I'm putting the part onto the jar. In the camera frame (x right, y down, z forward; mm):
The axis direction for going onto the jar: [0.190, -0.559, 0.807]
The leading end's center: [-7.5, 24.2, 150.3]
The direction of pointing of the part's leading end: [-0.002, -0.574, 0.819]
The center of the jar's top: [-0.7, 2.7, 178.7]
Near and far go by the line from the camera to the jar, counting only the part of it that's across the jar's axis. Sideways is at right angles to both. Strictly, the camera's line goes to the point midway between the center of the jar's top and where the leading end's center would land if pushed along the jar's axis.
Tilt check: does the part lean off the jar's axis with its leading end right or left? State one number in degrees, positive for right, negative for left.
-11
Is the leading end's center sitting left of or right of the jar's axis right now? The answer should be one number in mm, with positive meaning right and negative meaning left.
0.6
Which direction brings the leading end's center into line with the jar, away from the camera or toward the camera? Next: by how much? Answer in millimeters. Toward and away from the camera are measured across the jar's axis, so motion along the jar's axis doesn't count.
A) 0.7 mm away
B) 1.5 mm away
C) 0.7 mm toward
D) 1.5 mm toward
D
